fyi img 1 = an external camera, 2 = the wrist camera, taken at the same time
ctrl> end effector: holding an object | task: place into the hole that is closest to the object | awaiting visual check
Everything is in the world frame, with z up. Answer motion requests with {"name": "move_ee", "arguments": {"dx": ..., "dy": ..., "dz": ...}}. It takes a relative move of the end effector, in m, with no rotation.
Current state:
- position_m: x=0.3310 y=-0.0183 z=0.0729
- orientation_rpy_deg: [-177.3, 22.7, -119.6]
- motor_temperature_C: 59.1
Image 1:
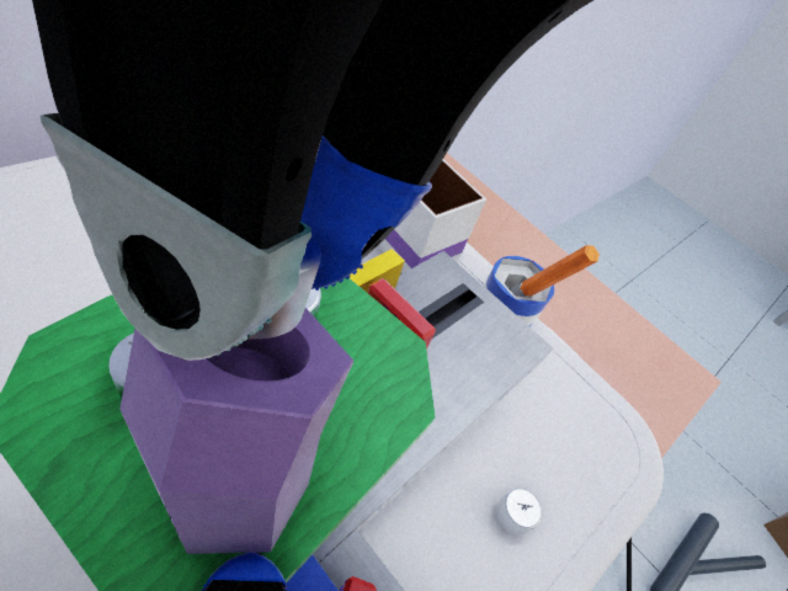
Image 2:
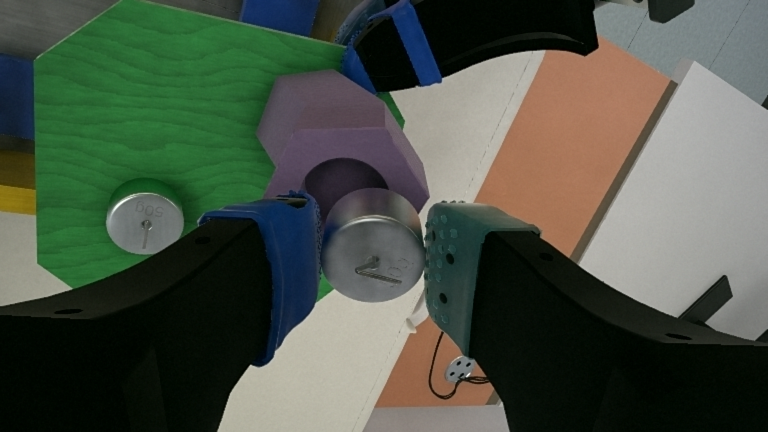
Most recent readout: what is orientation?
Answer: [-177.3, 22.7, -119.6]
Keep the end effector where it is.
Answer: {"name": "move_ee", "arguments": {"dx": 0.0000, "dy": 0.0000, "dz": 0.0000}}
